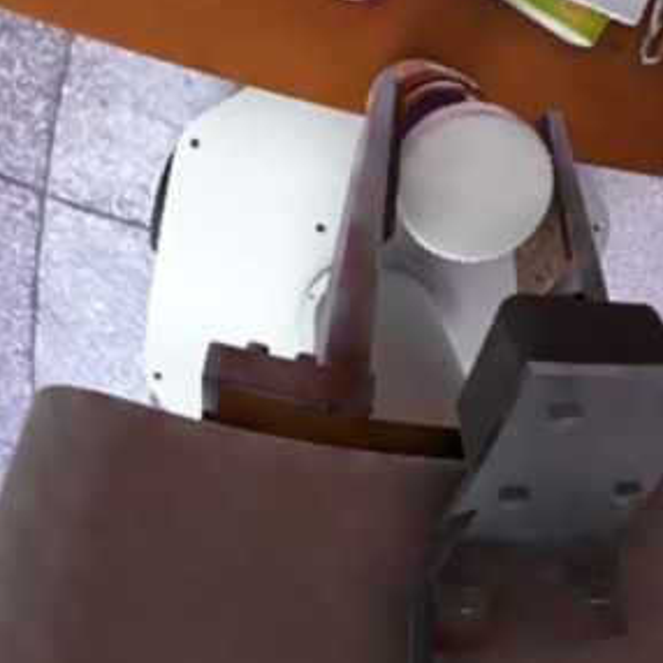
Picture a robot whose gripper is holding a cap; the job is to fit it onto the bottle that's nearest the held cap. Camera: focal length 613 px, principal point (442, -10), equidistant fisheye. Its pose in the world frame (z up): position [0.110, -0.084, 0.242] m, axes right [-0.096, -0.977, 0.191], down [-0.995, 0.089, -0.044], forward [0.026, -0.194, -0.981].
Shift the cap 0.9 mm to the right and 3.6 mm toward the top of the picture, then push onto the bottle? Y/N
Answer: Yes. It's already straight, so go ahead.

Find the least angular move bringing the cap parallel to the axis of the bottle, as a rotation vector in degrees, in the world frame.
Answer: [1, 2, 0]

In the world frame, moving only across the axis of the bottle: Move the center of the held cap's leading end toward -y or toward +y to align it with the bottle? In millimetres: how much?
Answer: -y, 1.2 mm

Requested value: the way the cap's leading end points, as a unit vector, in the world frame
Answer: [0.03, -0.03, -1.00]
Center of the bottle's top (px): (446, 137)
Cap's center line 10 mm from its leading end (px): (477, 188)
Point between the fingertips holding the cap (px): (458, 128)
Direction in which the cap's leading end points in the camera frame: [-0.17, 0.01, 0.99]
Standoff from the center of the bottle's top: 30.5 mm
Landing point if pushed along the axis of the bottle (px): (443, 150)
